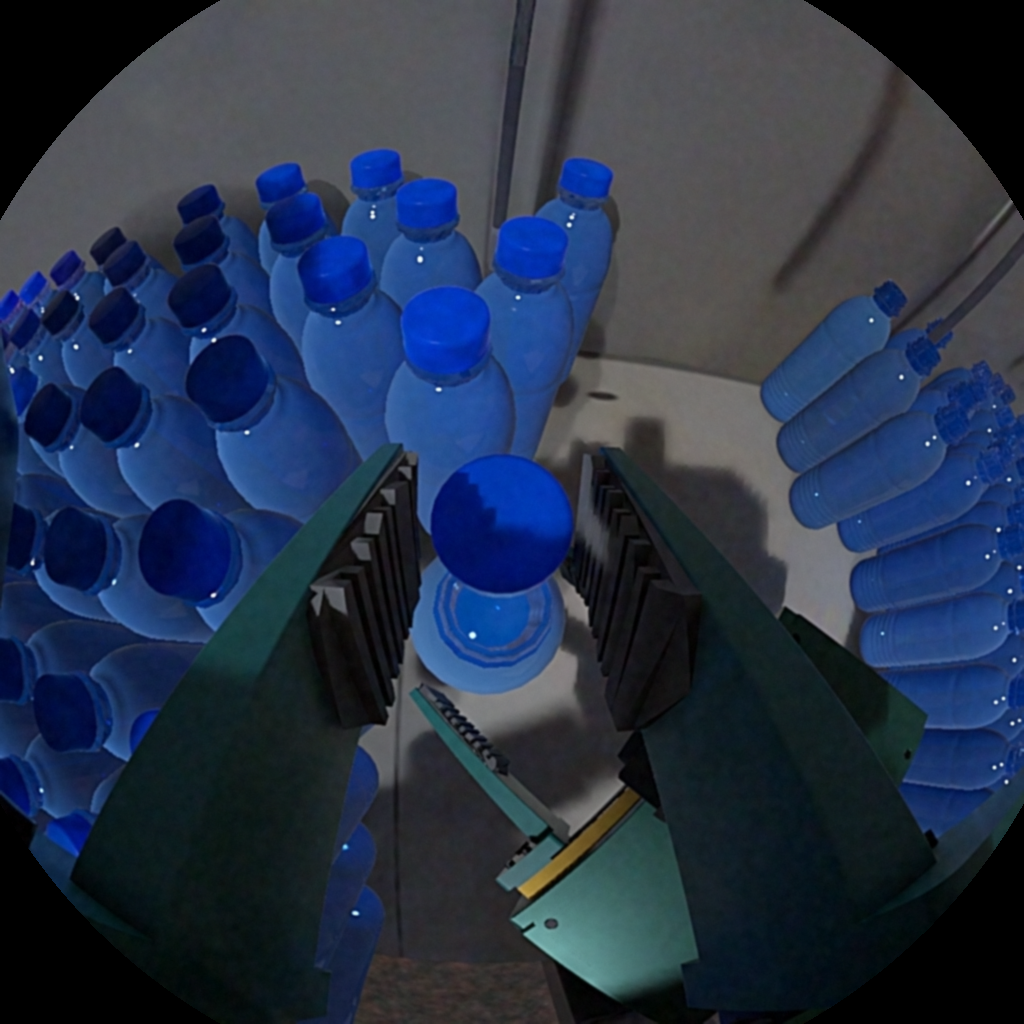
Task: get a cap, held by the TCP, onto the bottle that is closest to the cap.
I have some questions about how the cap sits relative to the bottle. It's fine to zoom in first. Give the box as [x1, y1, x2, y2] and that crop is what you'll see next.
[310, 430, 650, 770]
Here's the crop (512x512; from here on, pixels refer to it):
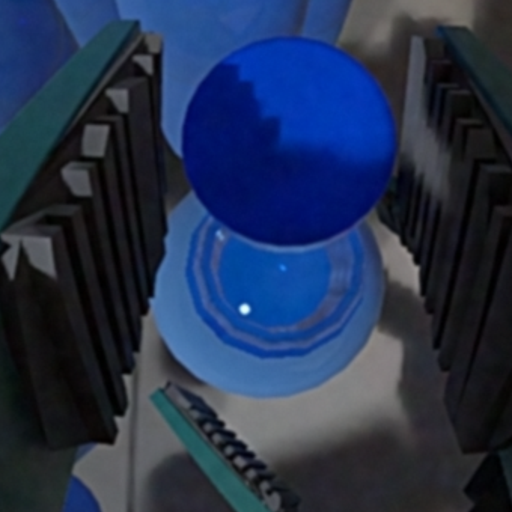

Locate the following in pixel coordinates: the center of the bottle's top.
(283, 260)

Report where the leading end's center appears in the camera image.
(288, 154)

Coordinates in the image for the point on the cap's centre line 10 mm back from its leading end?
(288, 141)

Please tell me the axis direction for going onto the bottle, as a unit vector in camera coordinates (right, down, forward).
[-0.10, 0.30, 0.95]

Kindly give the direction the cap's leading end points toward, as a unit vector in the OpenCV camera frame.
[-0.03, 0.23, 0.97]

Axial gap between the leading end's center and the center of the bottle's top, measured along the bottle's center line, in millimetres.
Can't tell exactly from nearly end-on: roughly 0 to 5 mm. A side view would settle it.

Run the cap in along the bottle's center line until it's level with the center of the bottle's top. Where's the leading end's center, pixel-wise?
(287, 158)

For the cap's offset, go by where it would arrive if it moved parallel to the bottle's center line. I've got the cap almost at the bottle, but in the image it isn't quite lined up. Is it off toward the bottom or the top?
top

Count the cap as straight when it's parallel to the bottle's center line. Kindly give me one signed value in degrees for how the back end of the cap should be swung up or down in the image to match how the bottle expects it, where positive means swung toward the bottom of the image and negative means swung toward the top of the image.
-4°

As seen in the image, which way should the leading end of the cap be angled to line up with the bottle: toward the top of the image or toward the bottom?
bottom

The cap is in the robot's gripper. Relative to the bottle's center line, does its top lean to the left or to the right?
Left

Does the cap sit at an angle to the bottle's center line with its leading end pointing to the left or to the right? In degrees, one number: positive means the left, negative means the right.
-4
